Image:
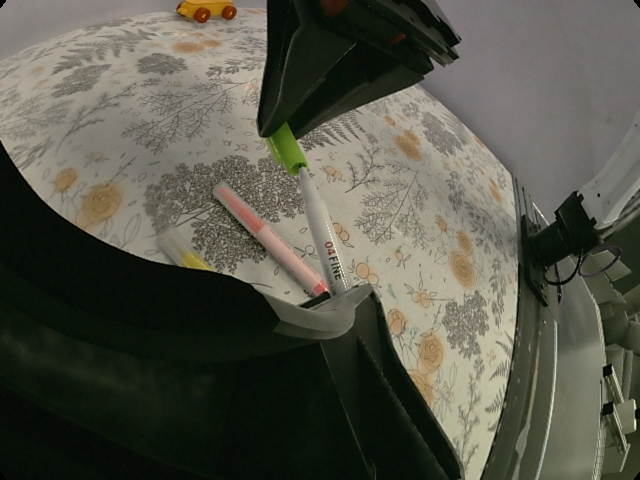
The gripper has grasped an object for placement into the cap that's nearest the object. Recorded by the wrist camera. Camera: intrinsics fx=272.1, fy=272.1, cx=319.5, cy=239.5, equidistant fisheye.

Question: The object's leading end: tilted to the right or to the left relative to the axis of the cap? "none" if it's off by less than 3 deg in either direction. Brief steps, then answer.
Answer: Leading end at (300, 163)
50 mm back along its center line: (331, 259)
If it were straight, that would be at (345, 253)
The difference has a component of 15.2 px to the left
At about 2.39 px/mm, that's 15.2 / 2.39 = 6.4 mm
Its rear end leans asin(6.4 / 50) = 7° that way, so its leading end points to the right
So: right
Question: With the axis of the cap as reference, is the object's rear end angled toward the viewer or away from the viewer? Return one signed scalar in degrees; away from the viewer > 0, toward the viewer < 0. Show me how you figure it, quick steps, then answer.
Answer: If it were straight, the object would be seen about 55° from end-on
It's seen about 57° from end-on
Its rear end leans 57 - 55 = 2° away from the viewer, so its leading end points toward the viewer
So: 2
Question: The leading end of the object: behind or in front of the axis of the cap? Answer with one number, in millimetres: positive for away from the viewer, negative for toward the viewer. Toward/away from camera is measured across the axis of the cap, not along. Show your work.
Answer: Leading end at (300, 163), cap at (298, 168)
Gap along the axis ≈ 0.5 mm
Pushed straight in, it lands at (299, 162)
Its miss has a component of 4.7 px toward the viewer
Scale that way ≈ 1.15 px/mm
Offset = 4.7 / 1.15 = 4.1 mm
So: -4.1
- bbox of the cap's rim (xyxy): [290, 162, 305, 174]
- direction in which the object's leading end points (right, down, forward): [-0.29, -0.91, 0.28]
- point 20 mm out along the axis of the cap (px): (313, 200)
